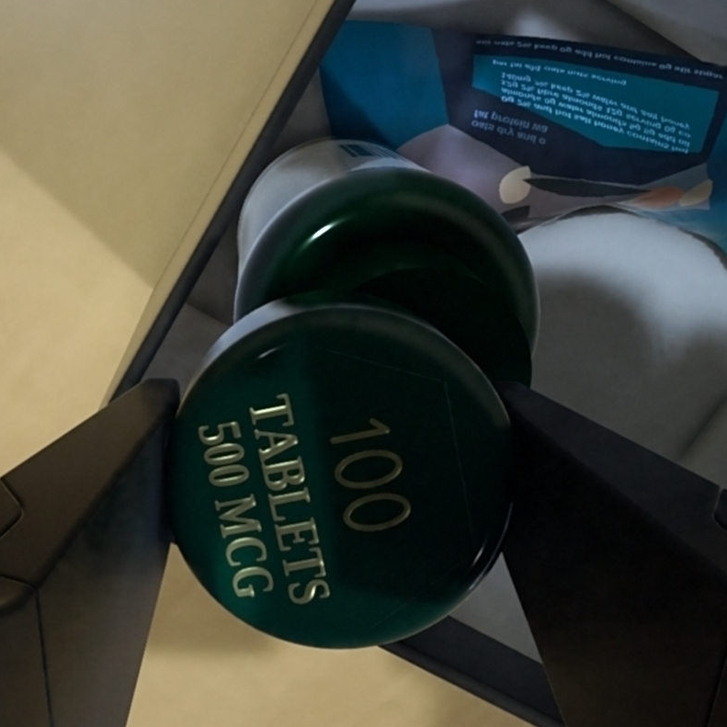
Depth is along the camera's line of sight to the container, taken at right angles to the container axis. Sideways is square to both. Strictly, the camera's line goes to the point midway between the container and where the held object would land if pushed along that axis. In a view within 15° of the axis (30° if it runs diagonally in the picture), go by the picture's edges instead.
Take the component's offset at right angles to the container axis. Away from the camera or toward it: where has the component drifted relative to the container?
Away from it
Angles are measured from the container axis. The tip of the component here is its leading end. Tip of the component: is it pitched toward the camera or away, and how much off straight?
Away, 6°
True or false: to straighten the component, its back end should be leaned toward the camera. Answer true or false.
false
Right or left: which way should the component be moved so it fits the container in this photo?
right
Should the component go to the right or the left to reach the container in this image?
The right
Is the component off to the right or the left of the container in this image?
The left
